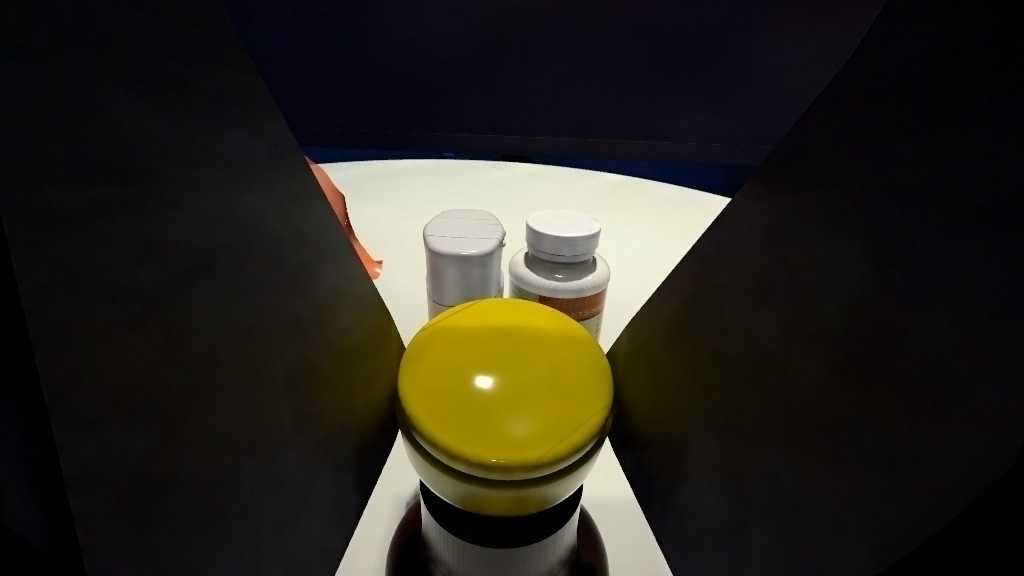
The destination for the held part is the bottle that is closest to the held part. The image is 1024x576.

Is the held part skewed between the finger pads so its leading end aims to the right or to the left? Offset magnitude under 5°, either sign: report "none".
none
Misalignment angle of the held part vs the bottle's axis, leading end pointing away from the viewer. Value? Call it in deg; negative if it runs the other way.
13
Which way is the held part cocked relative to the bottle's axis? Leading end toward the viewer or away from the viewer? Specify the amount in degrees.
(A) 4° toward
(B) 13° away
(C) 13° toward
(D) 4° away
B
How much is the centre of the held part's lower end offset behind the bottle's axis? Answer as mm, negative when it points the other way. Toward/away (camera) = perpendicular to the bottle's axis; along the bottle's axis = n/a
5.3
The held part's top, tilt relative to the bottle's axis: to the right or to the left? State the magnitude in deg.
1° right
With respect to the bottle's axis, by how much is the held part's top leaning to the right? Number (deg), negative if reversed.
1
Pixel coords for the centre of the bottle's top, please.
[501, 472]
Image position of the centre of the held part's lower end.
[502, 417]
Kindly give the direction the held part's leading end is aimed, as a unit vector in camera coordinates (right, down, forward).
[-0.06, 0.75, 0.66]
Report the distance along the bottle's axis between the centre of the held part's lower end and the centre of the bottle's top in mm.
9.7 mm
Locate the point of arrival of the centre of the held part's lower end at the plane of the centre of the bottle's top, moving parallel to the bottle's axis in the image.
[501, 452]
